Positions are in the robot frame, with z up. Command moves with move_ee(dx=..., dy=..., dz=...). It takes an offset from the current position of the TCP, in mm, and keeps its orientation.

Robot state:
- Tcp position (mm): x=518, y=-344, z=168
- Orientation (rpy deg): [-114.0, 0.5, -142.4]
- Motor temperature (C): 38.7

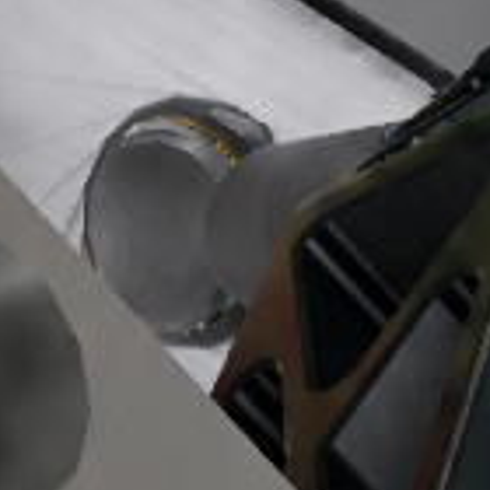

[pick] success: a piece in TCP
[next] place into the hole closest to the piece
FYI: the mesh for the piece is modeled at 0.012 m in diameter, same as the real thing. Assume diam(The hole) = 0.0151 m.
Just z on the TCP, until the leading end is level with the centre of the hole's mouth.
move_ee(dx=0, dy=0, dz=-1)

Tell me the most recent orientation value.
[-114.0, 0.5, -142.4]

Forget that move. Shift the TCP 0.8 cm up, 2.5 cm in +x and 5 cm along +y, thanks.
move_ee(dx=25, dy=50, dz=8)
